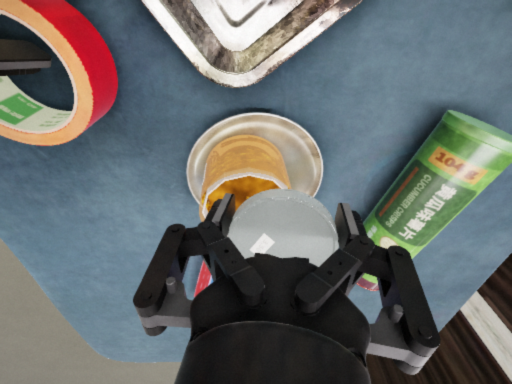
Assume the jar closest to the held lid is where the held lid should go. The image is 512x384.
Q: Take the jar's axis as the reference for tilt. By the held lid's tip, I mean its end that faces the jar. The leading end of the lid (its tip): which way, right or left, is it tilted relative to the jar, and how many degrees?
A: Right, 9°
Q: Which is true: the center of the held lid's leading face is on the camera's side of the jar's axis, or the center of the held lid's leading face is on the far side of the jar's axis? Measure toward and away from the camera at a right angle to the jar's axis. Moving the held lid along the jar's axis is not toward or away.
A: far side
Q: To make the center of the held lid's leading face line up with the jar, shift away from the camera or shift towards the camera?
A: towards
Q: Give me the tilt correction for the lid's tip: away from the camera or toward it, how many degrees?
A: Toward the camera, 15°
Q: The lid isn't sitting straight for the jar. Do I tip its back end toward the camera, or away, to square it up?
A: Away
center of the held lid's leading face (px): (281, 237)
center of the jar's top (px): (248, 212)
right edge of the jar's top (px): (292, 207)
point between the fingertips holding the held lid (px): (284, 204)
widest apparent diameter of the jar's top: 89 px
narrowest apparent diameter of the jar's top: 67 px
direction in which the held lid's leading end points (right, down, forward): [0.12, -0.40, 0.91]
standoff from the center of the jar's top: 25 mm
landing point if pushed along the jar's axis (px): (278, 215)
